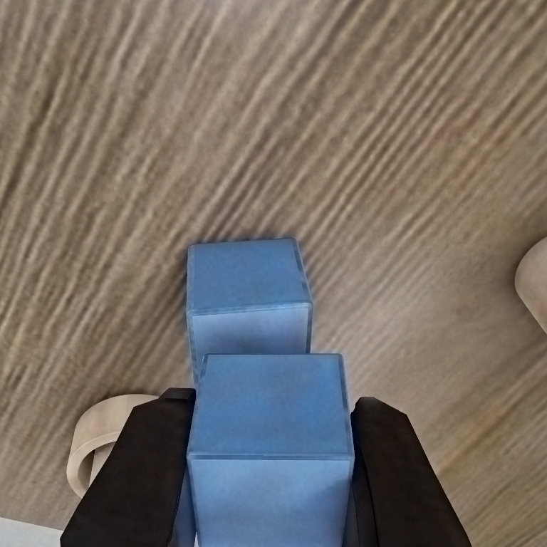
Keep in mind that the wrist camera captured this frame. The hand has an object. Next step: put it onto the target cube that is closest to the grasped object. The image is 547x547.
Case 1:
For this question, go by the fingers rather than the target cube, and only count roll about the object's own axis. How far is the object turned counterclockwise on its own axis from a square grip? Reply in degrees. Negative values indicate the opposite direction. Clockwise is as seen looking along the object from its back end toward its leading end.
+1

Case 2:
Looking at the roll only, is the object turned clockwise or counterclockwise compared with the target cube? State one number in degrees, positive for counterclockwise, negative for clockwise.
0

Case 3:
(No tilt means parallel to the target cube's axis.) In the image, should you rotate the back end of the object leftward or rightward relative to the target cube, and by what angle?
Rightward, 7°

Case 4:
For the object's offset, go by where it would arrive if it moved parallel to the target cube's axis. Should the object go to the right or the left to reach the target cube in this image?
The left

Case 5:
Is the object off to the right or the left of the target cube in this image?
The right

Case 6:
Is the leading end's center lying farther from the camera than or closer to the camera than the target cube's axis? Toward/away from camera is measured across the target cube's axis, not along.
Farther

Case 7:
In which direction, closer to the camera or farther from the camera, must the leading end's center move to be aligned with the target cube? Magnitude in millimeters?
2 mm closer

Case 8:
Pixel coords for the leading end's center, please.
(273, 401)

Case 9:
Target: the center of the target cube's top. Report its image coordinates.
(251, 357)

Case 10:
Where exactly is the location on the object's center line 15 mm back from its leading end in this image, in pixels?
(271, 456)

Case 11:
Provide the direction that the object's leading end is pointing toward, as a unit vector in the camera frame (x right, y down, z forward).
[0.02, -0.57, 0.82]

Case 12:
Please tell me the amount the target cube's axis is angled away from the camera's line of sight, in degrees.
43

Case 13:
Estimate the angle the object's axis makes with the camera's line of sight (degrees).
47

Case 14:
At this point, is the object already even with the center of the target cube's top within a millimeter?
No

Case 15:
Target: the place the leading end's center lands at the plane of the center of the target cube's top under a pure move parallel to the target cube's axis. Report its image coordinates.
(268, 361)
